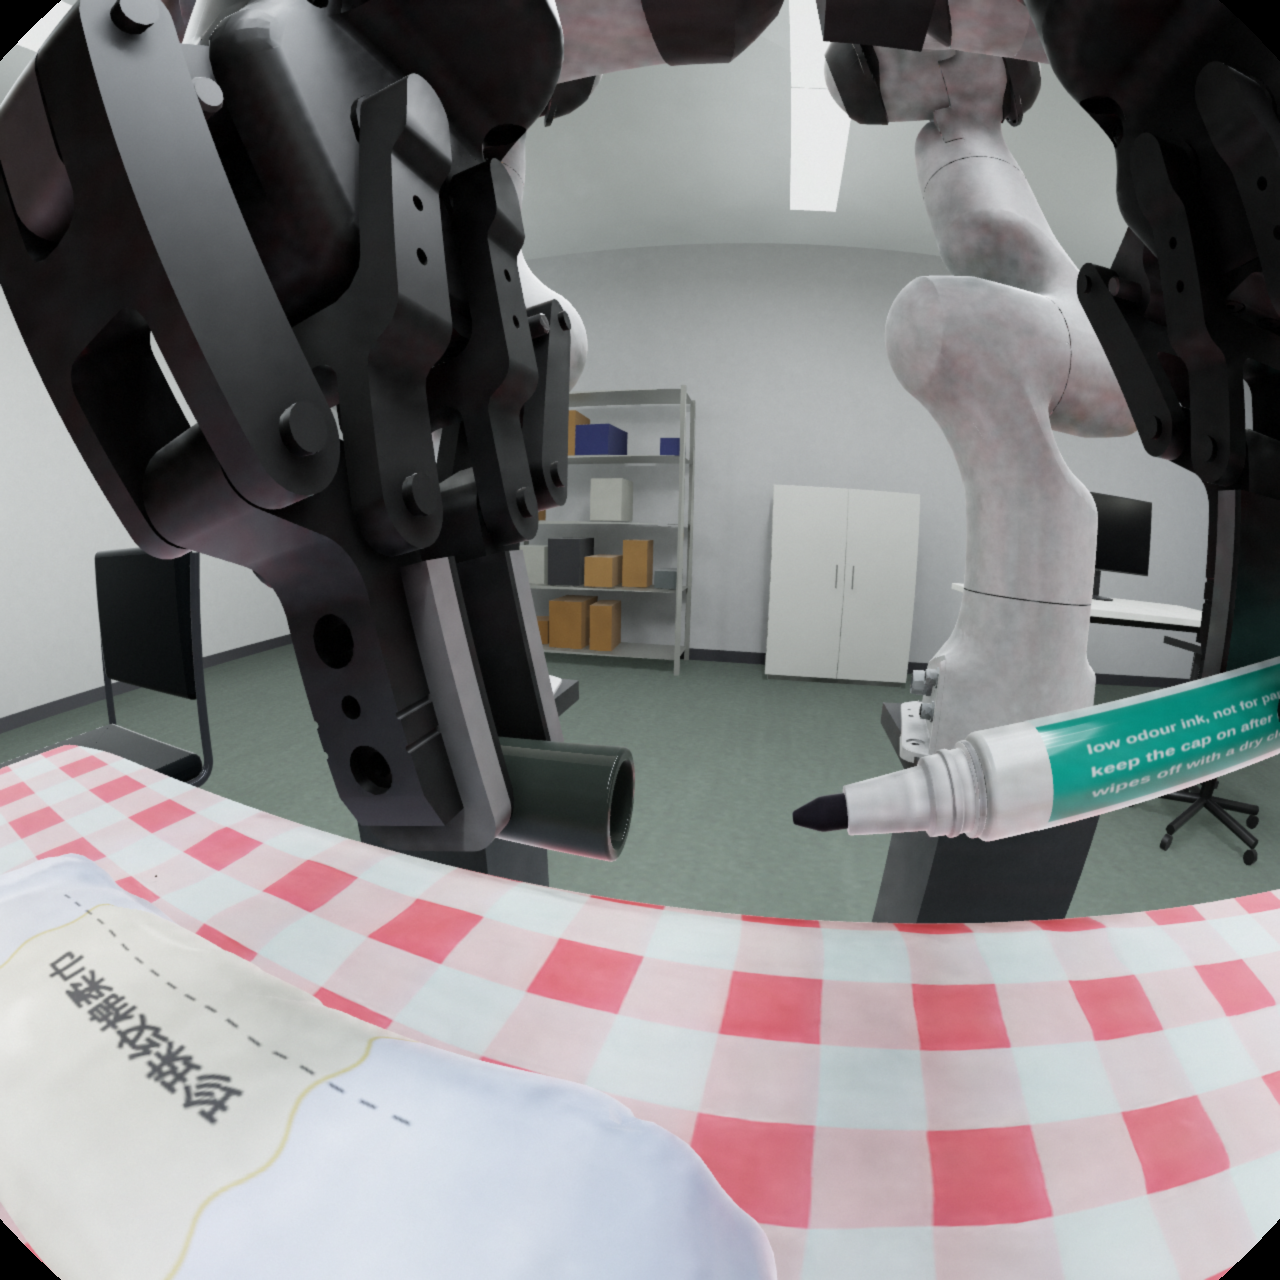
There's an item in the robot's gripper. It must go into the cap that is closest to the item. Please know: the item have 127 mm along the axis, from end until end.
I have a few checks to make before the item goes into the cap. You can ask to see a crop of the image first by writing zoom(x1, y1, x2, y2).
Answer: zoom(480, 600, 950, 1070)
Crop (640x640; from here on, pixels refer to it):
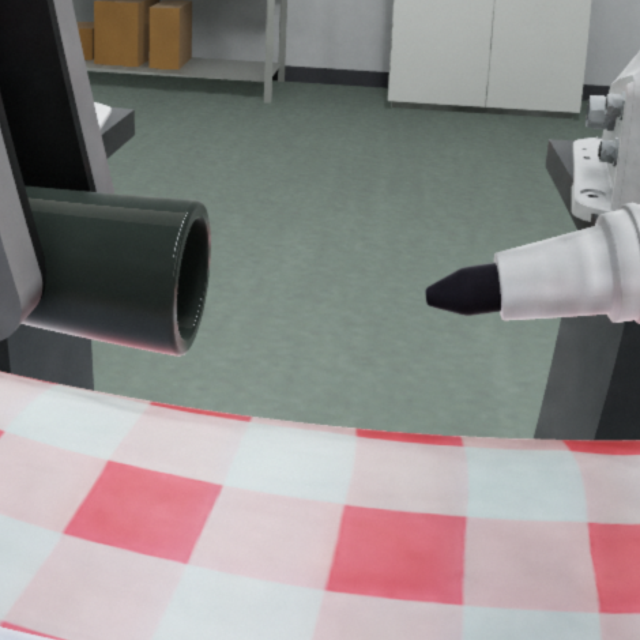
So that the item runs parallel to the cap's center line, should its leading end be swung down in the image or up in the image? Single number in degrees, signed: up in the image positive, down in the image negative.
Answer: +12
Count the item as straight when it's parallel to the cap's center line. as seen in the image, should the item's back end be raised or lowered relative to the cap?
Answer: it should be lowered.
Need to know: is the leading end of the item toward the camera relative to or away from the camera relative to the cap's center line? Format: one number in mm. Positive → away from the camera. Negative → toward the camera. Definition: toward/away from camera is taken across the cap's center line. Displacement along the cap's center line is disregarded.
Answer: +1.9
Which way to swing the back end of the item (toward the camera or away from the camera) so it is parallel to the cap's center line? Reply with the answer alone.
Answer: away
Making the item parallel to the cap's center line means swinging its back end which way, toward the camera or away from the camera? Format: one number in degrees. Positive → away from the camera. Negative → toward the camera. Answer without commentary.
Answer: +5
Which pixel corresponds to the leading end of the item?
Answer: [425, 296]
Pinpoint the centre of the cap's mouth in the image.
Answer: [193, 278]
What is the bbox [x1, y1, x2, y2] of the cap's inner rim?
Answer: [177, 218, 207, 339]
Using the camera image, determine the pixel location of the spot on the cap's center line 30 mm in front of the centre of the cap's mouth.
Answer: [486, 306]
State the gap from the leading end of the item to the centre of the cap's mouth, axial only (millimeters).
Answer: 23.9 mm
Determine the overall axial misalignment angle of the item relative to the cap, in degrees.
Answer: 13 deg
